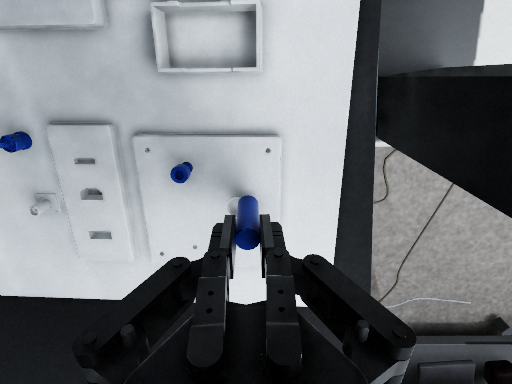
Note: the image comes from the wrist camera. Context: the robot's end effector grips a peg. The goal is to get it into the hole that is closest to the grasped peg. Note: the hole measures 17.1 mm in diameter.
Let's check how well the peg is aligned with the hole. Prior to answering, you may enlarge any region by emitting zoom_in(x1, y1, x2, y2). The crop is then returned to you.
zoom_in(200, 150, 300, 250)
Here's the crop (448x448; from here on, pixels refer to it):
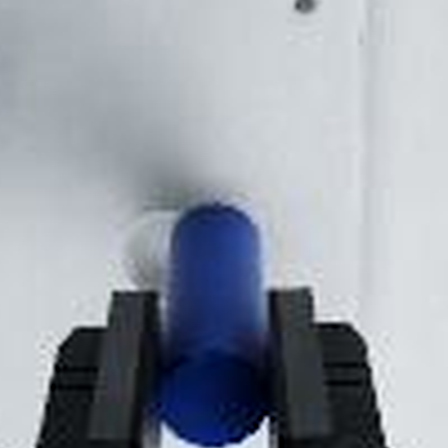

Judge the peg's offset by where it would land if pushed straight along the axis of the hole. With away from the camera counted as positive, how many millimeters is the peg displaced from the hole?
-5.9 mm

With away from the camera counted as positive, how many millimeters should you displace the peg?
5.9 mm

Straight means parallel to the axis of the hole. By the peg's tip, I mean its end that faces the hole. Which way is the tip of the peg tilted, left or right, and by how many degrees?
Left, 5 degrees

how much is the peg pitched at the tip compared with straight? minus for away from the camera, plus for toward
+2°

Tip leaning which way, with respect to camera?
Toward the camera.
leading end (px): (215, 244)
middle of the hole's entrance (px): (168, 256)
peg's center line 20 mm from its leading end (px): (214, 300)
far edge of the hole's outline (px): (158, 299)
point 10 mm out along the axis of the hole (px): (161, 280)
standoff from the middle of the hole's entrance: 0.33 cm
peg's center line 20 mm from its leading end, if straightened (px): (204, 294)
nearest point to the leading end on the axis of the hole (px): (166, 264)
